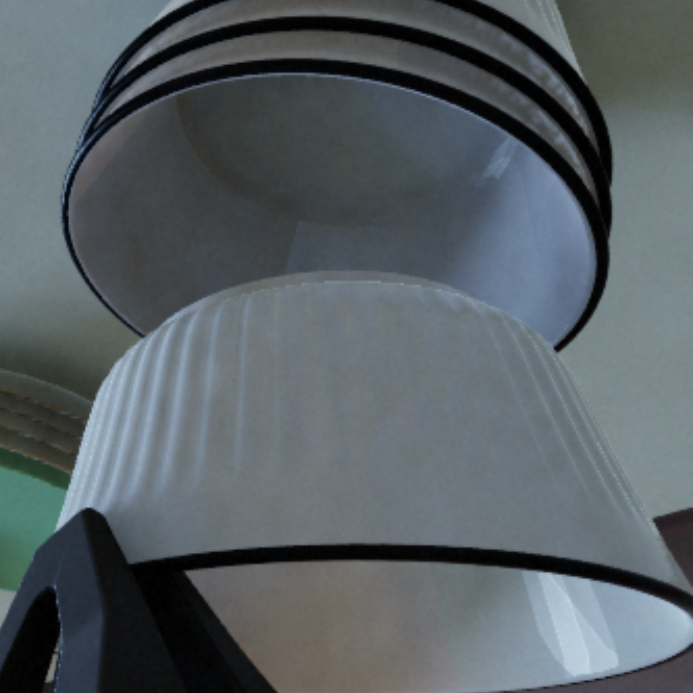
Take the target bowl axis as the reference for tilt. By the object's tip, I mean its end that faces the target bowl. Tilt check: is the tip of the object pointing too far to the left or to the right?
left
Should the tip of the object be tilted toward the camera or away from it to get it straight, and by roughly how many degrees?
Away from the camera, 5°
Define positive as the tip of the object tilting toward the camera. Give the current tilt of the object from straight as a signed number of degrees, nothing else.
5
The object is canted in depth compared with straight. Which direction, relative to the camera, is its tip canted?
Toward the camera
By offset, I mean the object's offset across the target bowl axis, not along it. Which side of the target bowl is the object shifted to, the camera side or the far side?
The far side, 2.1 mm.
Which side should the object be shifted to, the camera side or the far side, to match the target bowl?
The camera side, 2.1 mm.
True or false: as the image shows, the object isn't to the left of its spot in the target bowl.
True
